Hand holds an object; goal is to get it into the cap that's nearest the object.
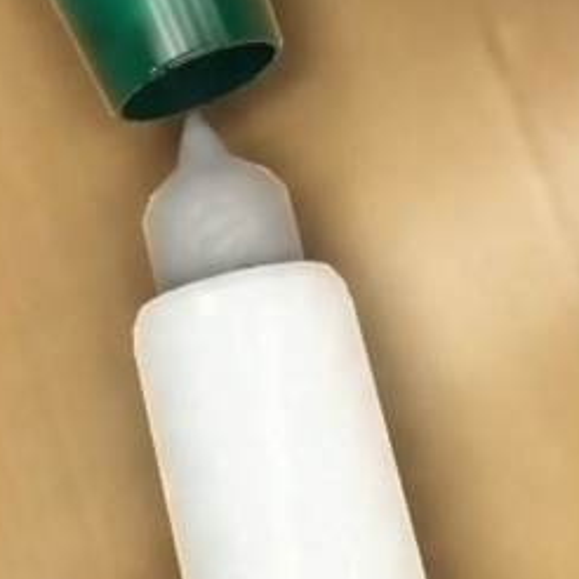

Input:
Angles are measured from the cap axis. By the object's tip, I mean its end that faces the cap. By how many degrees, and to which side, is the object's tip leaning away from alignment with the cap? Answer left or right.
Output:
9.0 degrees, right
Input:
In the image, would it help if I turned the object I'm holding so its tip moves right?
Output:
No
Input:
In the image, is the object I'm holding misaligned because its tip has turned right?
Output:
Yes
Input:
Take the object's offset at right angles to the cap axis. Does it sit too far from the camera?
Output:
No.
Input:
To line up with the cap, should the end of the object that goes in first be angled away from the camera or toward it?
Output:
toward
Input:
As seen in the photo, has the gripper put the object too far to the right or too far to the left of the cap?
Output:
It has put it too far to the left.
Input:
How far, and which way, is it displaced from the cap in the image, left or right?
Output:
1.5 mm left
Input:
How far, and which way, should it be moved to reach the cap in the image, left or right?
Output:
1.5 mm right
